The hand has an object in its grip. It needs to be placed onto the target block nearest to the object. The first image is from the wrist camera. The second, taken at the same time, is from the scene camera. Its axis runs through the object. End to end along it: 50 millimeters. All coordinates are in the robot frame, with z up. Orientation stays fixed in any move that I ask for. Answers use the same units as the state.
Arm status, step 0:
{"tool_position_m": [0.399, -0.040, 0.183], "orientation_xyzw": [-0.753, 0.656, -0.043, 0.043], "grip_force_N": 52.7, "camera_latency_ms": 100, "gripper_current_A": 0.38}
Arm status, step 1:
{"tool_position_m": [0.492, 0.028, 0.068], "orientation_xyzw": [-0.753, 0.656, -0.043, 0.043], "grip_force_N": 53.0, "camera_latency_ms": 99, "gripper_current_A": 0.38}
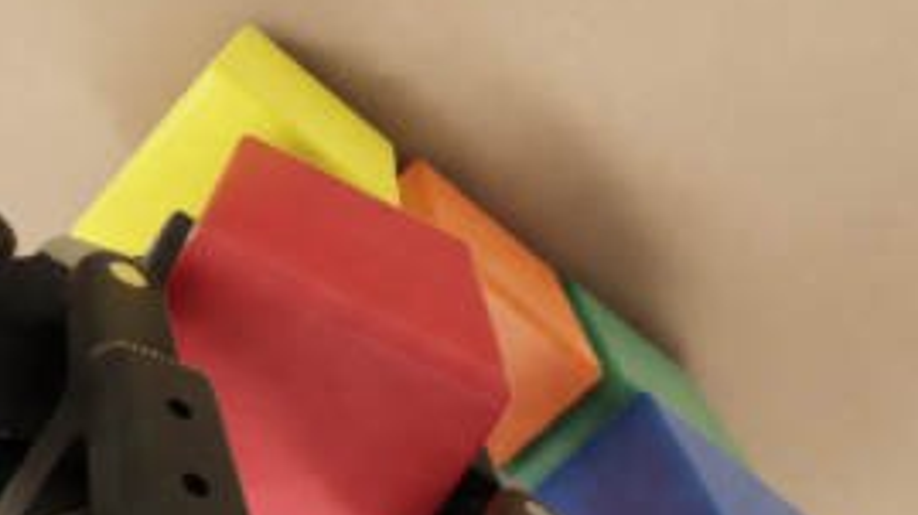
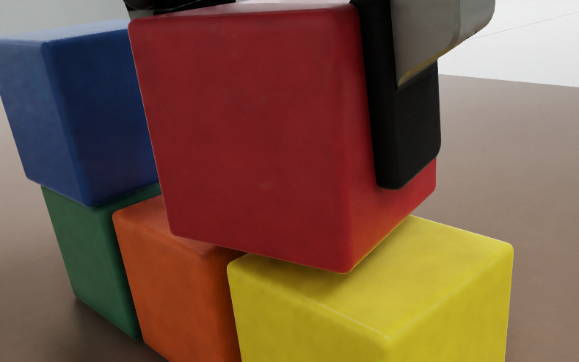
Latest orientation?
[-0.753, 0.656, -0.043, 0.043]
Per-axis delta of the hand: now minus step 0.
[0.093, 0.068, -0.115]
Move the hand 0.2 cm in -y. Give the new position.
[0.492, 0.026, 0.068]
